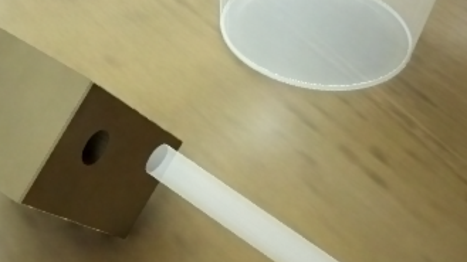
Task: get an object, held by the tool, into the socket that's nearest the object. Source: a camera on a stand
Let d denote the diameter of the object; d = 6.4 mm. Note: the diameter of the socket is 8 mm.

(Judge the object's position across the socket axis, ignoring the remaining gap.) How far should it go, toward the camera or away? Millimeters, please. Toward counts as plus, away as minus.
-3 mm
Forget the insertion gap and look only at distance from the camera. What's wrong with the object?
Too close to the camera.
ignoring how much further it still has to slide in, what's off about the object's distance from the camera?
it's too close
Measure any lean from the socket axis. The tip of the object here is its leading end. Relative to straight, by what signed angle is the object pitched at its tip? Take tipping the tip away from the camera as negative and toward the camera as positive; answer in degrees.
+3°
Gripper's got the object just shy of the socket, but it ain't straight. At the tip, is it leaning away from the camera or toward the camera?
Toward
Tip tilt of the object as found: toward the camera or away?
As found, the tip is tilted 3° toward the camera.
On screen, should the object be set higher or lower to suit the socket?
lower
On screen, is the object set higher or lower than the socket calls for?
higher
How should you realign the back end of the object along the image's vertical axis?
Tilt it up
